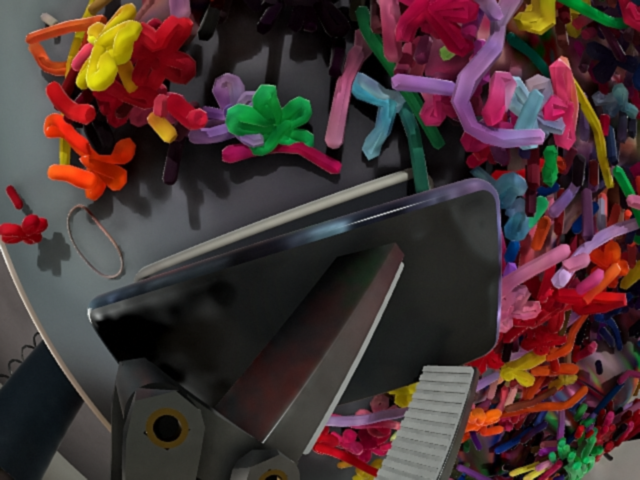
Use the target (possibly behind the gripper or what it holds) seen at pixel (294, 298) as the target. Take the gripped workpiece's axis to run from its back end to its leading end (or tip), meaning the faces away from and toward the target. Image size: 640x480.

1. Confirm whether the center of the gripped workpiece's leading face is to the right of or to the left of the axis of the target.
Right
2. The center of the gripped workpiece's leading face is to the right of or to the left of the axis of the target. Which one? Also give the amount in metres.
0.0015 m right
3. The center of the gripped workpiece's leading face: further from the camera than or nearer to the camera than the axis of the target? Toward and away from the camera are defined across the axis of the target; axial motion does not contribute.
Nearer
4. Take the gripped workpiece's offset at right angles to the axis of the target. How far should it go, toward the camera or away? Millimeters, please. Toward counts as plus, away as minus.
-6.0 mm
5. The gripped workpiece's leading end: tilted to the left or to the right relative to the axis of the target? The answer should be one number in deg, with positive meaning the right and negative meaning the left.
0.0
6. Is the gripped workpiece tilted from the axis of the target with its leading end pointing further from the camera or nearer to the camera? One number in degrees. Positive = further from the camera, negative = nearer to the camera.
-0.2
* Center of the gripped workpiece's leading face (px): [297, 333]
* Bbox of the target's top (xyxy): [126, 165, 456, 385]
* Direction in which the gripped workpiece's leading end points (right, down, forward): [-0.07, -0.36, 0.93]
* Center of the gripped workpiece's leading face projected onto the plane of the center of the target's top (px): [297, 288]
